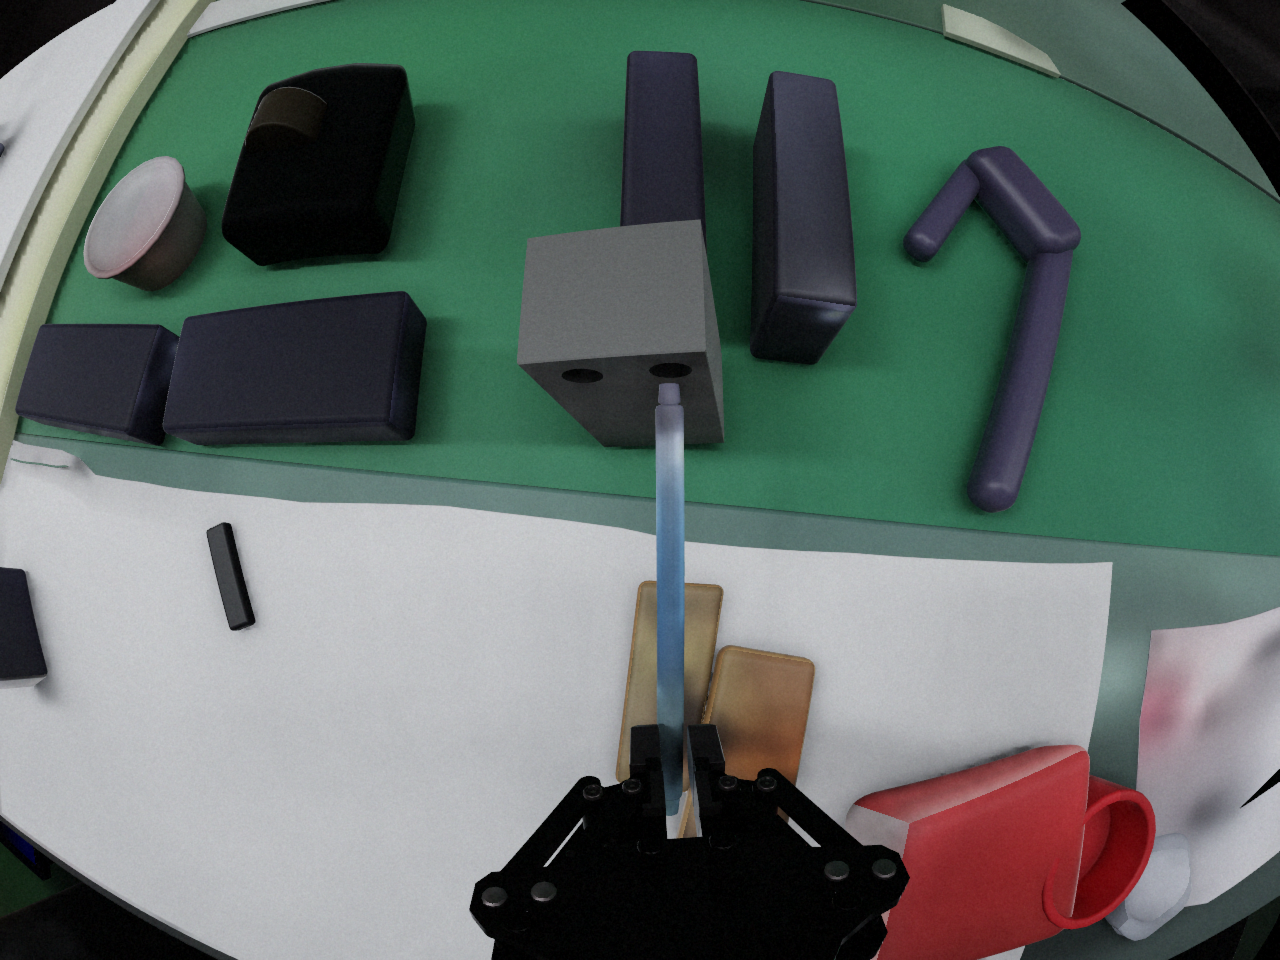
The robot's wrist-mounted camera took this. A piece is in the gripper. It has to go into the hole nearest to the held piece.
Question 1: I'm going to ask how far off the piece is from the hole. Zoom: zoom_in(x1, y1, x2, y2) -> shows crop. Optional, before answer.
zoom_in(600, 310, 760, 470)
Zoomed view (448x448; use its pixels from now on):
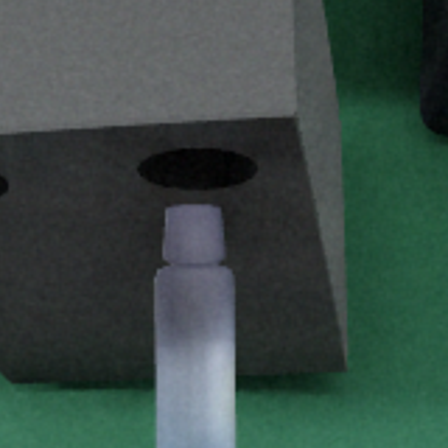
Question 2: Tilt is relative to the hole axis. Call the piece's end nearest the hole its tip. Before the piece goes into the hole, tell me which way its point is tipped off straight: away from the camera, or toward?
Toward
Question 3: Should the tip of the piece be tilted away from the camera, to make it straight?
Yes
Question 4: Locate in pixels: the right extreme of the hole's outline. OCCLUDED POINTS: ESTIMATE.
(258, 169)
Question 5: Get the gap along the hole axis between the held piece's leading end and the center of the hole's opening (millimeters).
4.3
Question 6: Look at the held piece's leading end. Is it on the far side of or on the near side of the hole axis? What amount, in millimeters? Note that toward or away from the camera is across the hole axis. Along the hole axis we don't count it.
0.0 mm
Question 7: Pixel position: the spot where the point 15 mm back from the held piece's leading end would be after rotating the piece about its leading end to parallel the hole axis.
(194, 350)
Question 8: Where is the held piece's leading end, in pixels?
(193, 209)
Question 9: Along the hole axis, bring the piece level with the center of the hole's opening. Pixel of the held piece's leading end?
(193, 169)
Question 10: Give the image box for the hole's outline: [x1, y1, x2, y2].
[138, 148, 257, 190]
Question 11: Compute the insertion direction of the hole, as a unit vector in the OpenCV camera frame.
[0.01, -0.98, 0.18]
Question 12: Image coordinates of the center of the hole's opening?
(197, 169)
